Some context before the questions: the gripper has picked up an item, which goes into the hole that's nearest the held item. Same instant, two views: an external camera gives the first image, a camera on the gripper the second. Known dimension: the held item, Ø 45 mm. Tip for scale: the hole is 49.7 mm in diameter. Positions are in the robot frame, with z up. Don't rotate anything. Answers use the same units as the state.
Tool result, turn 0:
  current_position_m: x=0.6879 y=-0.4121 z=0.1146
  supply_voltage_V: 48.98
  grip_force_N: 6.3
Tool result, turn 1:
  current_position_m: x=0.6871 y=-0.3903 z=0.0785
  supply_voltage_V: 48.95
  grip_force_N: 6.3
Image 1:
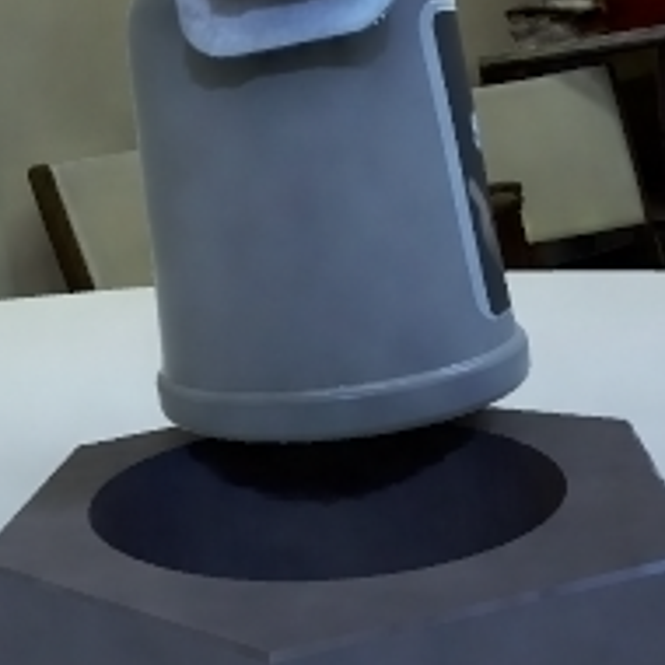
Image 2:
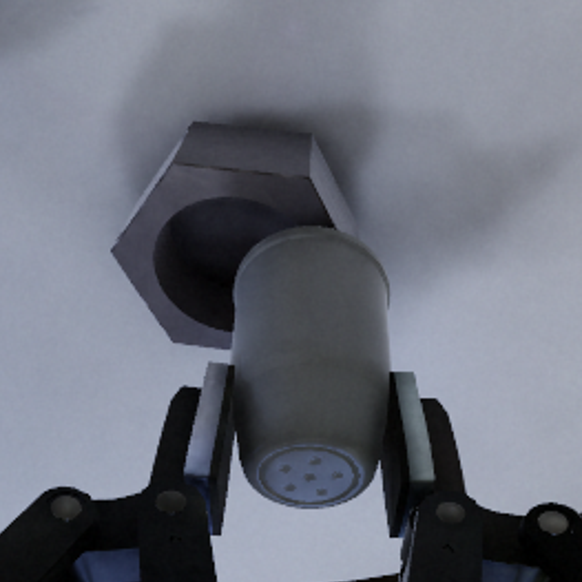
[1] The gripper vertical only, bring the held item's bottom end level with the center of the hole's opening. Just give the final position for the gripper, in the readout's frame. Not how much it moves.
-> x=0.6871 y=-0.3903 z=0.0742
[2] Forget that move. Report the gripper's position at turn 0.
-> x=0.6879 y=-0.4121 z=0.1146
